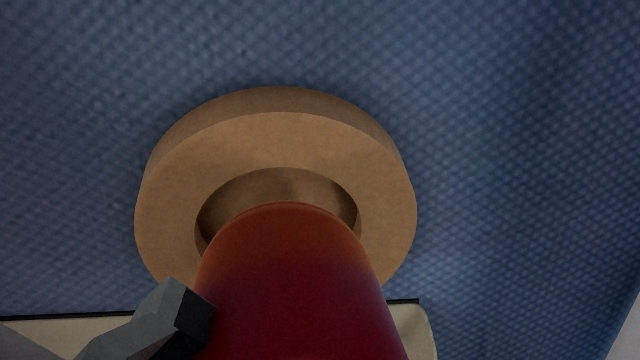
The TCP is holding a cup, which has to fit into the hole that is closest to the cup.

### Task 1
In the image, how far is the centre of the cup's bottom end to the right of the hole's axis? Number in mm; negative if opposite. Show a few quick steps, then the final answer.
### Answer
Leading end at x=284, y=270, hole at x=279, y=235
Gap along the axis ≈ 20.8 mm
Pushed straight in, it lands at x=282, y=234
Its miss has a component of 2.7 px to the right
Scale that way ≈ 2.41 px/mm
Offset = 2.7 / 2.41 = 1.1 mm
So: 1.1
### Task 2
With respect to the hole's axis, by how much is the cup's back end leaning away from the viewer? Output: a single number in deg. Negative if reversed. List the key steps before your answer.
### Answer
If it were straight, the cup would be seen about 46° from end-on
It's seen about 31° from end-on
Its back end leans 46 - 31 = 15° toward the viewer, so its leading end points away from the viewer
So: -15
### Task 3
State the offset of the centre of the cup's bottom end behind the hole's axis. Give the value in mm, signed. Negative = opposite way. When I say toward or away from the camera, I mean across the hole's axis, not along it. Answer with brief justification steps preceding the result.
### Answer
Leading end at x=284, y=270, hole at x=279, y=235
Gap along the axis ≈ 20.8 mm
Pushed straight in, it lands at x=282, y=234
Its miss has a component of 0.1 px toward the viewer
Scale that way ≈ 1.79 px/mm
Offset = 0.1 / 1.79 = 0.1 mm
So: -0.1
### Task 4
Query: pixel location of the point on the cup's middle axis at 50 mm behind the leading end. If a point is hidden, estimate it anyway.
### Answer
x=289, y=354
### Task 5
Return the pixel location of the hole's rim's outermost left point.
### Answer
x=195, y=241
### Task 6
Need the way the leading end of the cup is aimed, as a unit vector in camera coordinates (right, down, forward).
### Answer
[-0.09, -0.37, 0.93]
